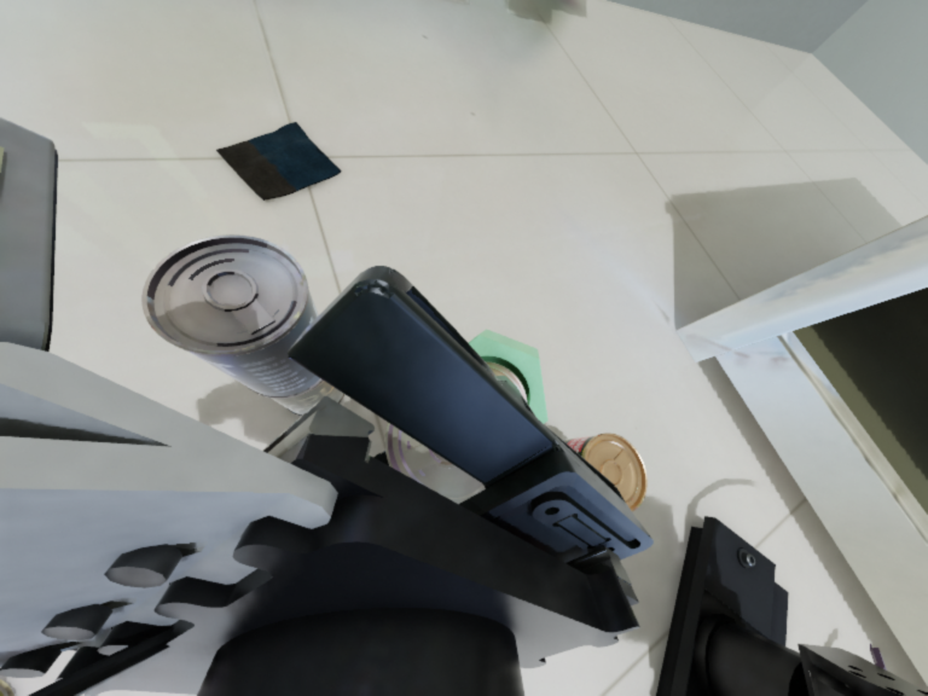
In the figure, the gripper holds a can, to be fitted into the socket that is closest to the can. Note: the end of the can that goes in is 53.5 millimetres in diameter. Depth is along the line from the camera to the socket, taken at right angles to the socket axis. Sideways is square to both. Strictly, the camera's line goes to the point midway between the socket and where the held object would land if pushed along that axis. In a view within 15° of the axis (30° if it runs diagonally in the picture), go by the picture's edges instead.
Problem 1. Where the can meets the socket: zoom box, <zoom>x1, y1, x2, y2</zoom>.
<zoom>430, 330, 570, 470</zoom>
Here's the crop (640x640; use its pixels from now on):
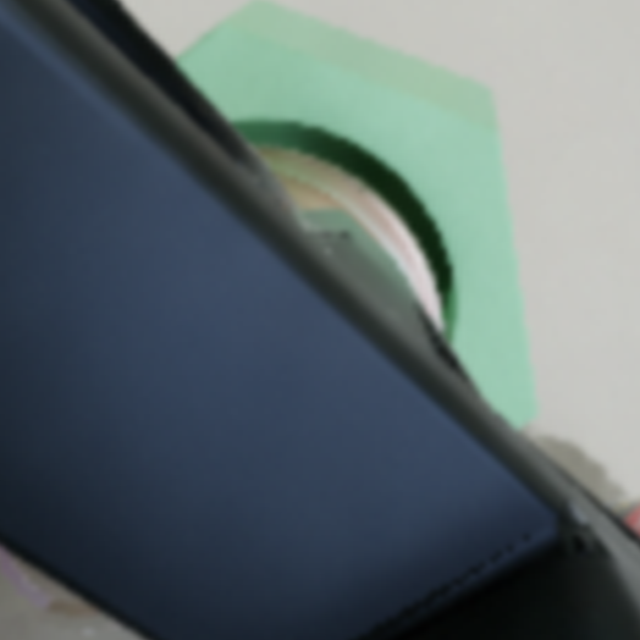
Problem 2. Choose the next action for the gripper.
Swing the can's tail end 6.8° right, pivoting on its leading end. Then push it straight in.
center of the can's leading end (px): (259, 324)
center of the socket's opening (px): (267, 300)
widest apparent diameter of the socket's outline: 373 px
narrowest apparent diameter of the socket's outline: 347 px
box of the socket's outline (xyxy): [89, 119, 456, 472]
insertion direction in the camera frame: [0.22, -0.16, 0.96]
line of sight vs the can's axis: 20.4°
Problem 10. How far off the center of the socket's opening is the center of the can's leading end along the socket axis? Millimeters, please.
Can't tell exactly at this size: about 6 to 29 mm. A closer look would settle it.
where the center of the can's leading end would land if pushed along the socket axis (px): (270, 298)
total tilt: 7.1°
